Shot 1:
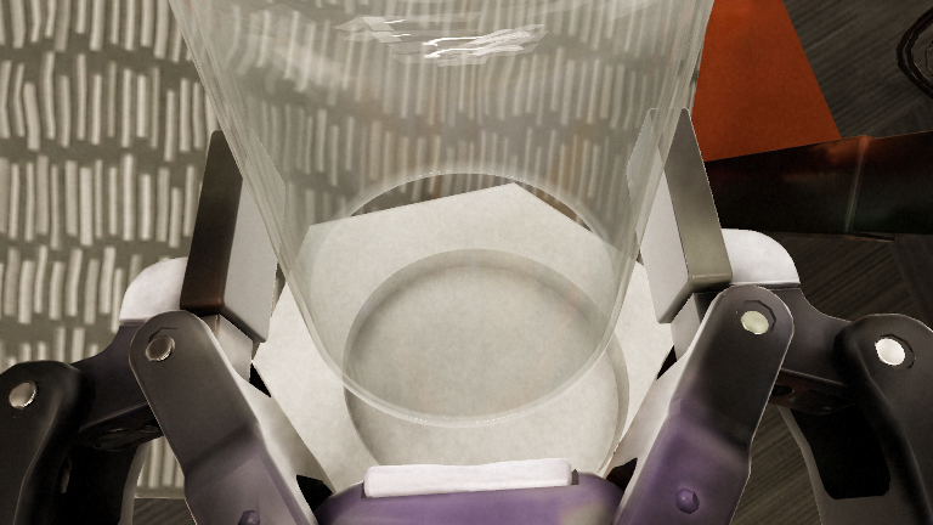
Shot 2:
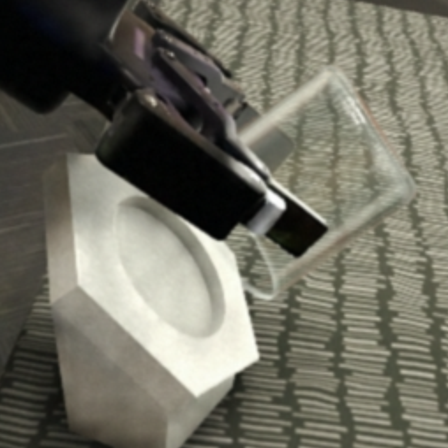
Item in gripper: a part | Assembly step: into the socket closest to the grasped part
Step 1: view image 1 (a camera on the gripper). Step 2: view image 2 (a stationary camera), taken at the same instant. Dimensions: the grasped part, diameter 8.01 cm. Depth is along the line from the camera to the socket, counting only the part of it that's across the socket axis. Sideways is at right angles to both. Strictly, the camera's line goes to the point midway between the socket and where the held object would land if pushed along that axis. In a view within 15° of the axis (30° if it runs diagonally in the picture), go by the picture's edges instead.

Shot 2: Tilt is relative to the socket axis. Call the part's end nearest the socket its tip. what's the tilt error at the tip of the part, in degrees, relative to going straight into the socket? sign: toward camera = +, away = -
+7°

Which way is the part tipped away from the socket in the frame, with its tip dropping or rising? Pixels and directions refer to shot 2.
dropping

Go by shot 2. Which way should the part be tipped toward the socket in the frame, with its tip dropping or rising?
rising

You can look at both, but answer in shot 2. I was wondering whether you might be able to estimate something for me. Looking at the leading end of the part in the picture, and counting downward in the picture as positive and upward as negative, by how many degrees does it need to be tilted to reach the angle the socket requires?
-3°

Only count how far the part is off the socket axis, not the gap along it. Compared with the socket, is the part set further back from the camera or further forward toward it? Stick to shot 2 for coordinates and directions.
Further back

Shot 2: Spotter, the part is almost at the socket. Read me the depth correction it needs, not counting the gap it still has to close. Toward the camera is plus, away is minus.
+14 mm

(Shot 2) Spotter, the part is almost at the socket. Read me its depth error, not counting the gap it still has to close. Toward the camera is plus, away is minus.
-14 mm
